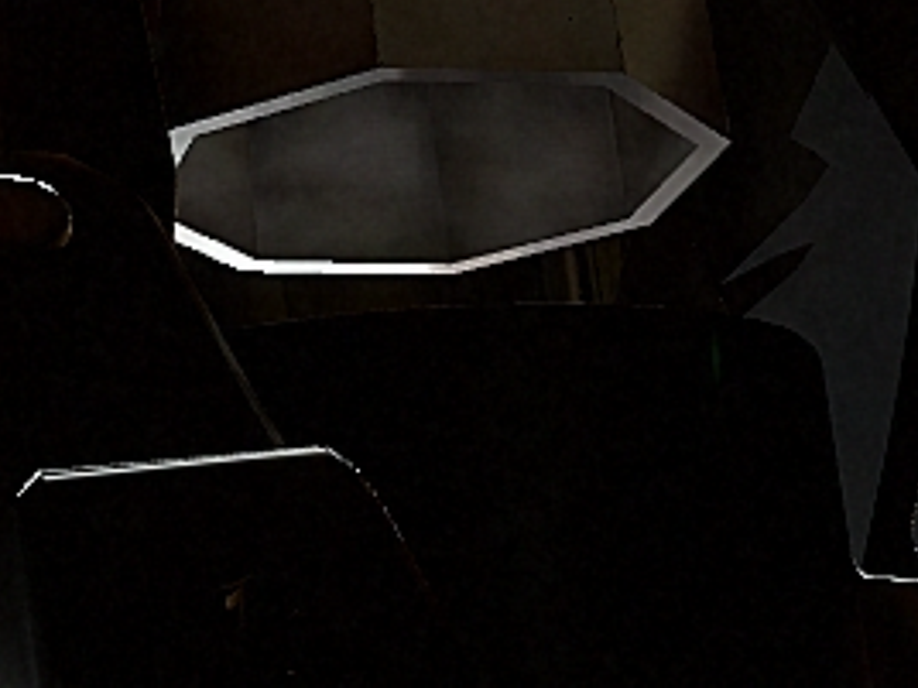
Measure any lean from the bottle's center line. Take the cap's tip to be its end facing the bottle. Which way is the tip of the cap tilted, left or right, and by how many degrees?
Right, 2 degrees
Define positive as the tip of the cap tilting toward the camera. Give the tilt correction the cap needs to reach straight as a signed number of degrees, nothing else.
-7
